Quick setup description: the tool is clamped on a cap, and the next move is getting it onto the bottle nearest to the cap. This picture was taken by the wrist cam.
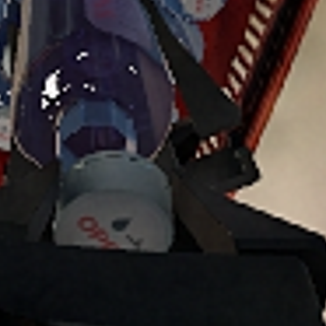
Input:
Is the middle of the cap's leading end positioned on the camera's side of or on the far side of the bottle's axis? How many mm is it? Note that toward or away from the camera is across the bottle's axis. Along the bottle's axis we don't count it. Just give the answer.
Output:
Camera's side, 3 mm
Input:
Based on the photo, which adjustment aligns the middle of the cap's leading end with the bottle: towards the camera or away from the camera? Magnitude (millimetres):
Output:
Away, 3 mm
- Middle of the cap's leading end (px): [114, 197]
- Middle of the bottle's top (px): [96, 154]
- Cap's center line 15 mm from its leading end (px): [113, 227]
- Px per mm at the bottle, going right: 3.1
